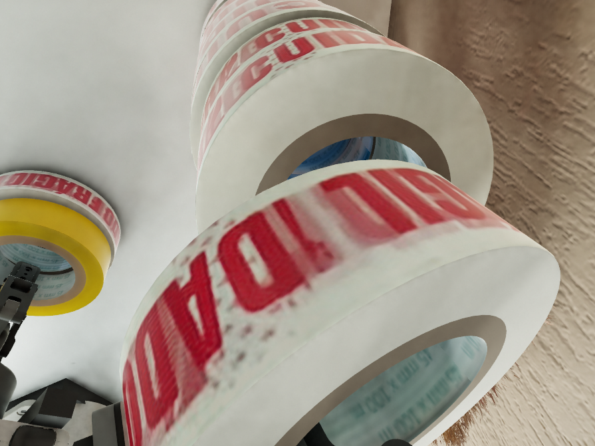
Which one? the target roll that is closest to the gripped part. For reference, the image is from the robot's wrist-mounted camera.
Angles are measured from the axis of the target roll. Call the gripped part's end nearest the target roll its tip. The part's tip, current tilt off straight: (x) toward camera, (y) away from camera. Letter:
x
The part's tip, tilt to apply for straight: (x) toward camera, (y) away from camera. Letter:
y
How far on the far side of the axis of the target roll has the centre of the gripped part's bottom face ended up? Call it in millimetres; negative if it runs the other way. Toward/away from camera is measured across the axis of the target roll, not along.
8.7
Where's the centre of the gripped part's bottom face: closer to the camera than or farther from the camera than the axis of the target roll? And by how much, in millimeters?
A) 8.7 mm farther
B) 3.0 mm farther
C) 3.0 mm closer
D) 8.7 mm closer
A
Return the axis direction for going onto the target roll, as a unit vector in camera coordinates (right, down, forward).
[-0.26, -0.63, 0.73]
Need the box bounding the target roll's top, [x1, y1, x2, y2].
[195, 47, 494, 319]
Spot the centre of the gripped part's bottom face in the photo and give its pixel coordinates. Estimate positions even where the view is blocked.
[327, 324]
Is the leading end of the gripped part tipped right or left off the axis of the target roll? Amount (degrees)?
Left, 13°
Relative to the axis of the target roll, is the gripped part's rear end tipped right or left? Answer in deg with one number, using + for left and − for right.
-13
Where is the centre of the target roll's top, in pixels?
[356, 218]
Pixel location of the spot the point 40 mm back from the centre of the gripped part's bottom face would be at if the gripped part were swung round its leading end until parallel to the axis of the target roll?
[357, 423]
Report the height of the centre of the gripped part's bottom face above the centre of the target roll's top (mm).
44.1 mm
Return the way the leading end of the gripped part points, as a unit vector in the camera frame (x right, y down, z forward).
[-0.49, -0.60, 0.63]
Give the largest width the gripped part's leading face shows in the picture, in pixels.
389 px
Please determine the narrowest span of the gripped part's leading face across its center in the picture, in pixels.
217 px
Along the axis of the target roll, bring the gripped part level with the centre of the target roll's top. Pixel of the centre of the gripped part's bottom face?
[305, 254]
